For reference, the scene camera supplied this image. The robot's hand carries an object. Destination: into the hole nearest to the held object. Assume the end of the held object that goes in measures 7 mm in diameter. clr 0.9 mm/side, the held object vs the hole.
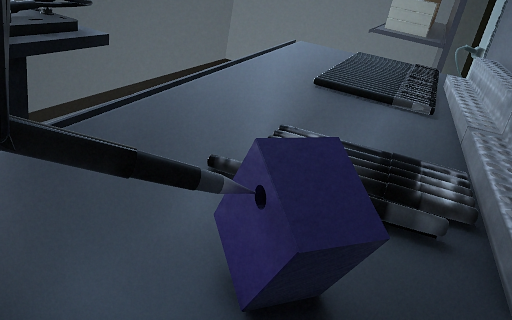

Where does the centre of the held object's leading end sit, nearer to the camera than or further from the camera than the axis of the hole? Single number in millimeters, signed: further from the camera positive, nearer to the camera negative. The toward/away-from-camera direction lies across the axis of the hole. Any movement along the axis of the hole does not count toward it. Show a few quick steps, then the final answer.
Leading end at [255, 193], hole at [260, 197]
Gap along the axis ≈ 0.3 mm
Pushed straight in, it lands at [256, 193]
Its miss has a component of 3.7 px further from the camera
Scale that way ≈ 1.28 px/mm
Offset = 3.7 / 1.28 = 2.9 mm
Final answer: 2.9

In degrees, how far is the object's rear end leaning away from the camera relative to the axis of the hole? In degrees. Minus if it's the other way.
-5

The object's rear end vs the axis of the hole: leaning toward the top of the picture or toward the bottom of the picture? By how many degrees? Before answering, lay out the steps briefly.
Leading end at [255, 193]
50 mm back along its center line: [118, 160]
If it were straight, that would be at [111, 204]
The difference has a component of 43.2 px toward the top of the picture
At about 3.26 px/mm, that's 43.2 / 3.26 = 13.3 mm
Its rear end leans asin(13.3 / 50) = 15° that way, so its leading end points toward the bottom of the picture
Final answer: 15° up
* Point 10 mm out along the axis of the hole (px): [234, 199]
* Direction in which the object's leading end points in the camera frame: [0.83, 0.24, 0.50]
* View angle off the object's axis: 59°
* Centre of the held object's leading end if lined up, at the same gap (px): [259, 197]
